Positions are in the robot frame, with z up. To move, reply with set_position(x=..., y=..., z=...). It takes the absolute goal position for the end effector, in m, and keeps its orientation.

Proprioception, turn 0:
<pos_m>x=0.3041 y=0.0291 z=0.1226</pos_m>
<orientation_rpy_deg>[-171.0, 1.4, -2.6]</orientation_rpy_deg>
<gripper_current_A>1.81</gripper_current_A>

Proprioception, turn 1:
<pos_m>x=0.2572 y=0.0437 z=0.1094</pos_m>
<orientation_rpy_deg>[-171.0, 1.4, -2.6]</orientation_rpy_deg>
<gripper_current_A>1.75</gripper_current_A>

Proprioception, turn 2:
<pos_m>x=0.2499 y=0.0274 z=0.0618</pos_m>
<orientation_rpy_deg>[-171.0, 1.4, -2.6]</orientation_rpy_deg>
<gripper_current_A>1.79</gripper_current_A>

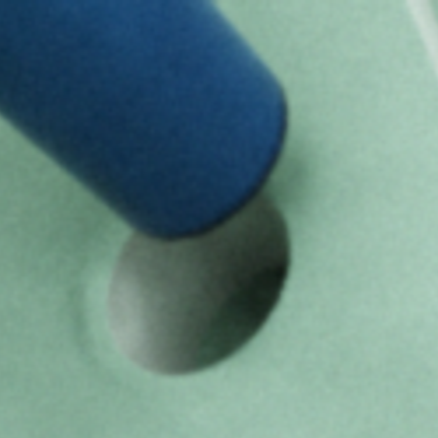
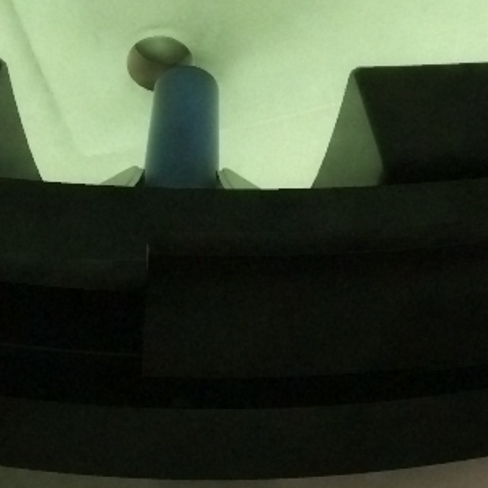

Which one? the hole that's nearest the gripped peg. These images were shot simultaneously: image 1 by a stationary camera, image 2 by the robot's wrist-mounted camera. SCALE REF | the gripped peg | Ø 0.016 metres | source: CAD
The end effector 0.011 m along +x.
set_position(x=0.2609, y=0.0274, z=0.0618)
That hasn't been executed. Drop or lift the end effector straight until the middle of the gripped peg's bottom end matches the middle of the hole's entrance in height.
set_position(x=0.2499, y=0.0274, z=0.0561)
